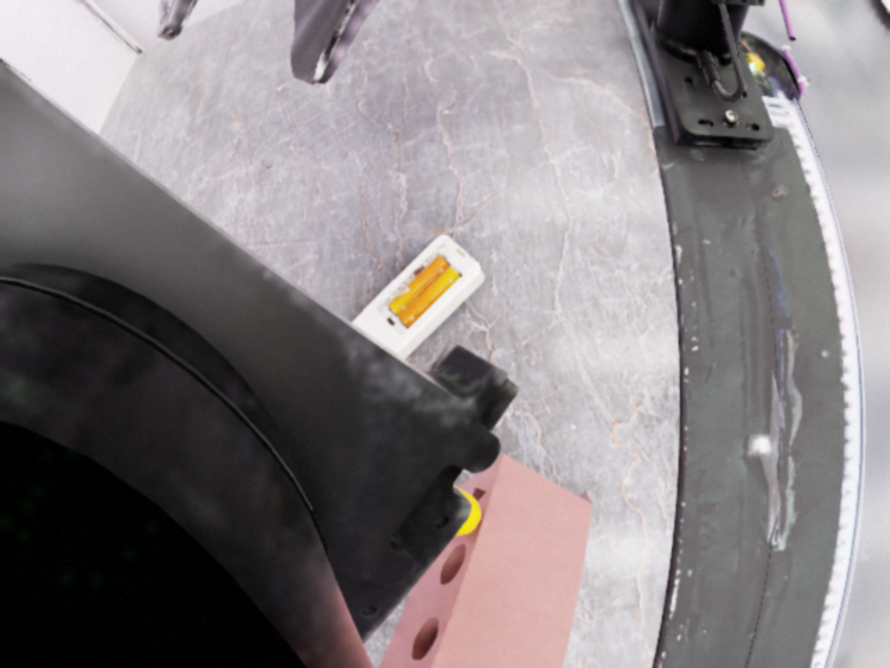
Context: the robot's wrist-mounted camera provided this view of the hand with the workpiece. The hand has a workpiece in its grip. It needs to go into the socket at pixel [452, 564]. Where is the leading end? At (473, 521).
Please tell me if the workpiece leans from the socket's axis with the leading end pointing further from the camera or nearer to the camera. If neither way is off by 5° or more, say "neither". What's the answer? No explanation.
Further

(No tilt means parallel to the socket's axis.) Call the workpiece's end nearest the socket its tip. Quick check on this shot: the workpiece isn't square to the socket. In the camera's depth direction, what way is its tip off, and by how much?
Away from the camera, 13.2°

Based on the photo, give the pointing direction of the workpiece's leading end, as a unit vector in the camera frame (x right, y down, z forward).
[0.76, 0.59, 0.29]

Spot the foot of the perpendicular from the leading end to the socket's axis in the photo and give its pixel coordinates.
(449, 562)

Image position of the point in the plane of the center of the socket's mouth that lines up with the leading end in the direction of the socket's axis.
(477, 523)
